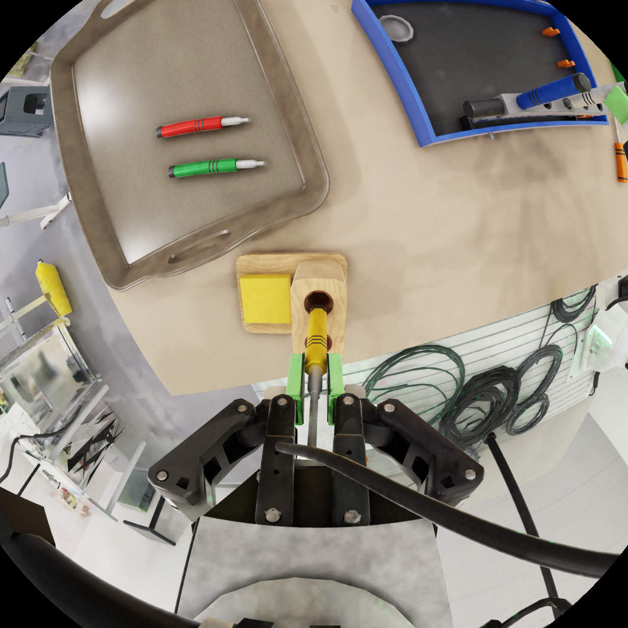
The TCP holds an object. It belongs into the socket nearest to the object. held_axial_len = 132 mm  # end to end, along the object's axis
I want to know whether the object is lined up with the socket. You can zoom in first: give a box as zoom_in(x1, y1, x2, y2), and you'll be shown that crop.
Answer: zoom_in(270, 270, 370, 370)
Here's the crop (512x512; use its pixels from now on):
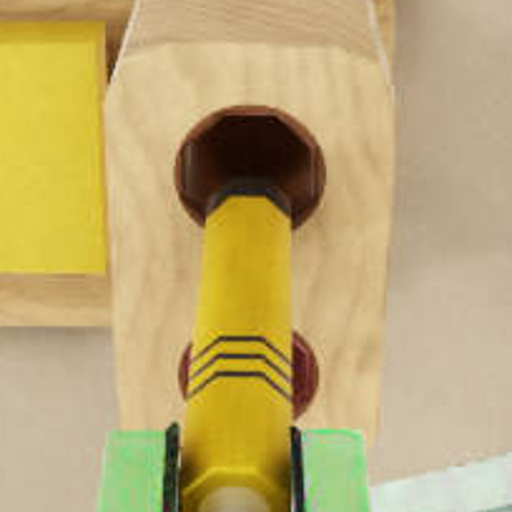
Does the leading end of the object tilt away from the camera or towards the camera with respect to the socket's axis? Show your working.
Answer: Leading end at [249, 211]
50 mm back along its center line: [240, 388]
If it were straight, that would be at [243, 379]
The difference has a component of 9.8 px away from the camera
At about 6.56 px/mm, that's 9.8 / 6.56 = 1.5 mm
Its tail end leans asin(1.5 / 50) = 2° that way, so its leading end points towards the camera
Answer: Towards
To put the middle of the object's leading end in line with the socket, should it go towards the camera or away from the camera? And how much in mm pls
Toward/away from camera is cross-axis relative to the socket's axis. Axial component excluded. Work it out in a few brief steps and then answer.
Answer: Leading end at [249, 211], socket at [249, 175]
Gap along the axis ≈ 2.1 mm
Pushed straight in, it lands at [249, 205]
Its miss has a component of 30.0 px away from the camera
Scale that way ≈ 5.67 px/mm
Offset = 30.0 / 5.67 = 5.3 mm
Answer: 5.3 mm towards
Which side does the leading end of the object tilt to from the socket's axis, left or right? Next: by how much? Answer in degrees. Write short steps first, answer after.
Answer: Leading end at [249, 211]
50 mm back along its center line: [240, 388]
If it were straight, that would be at [243, 379]
The difference has a component of 2.5 px left
At about 7.82 px/mm, that's 2.5 / 7.82 = 0.3 mm
Its tail end leans asin(0.3 / 50) = 0° that way
Answer: 0°
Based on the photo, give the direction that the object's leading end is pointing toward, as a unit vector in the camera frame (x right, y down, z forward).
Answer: [0.04, -0.47, 0.88]
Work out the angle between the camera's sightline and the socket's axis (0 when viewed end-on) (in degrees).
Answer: 24
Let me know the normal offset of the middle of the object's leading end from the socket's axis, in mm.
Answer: 5.3
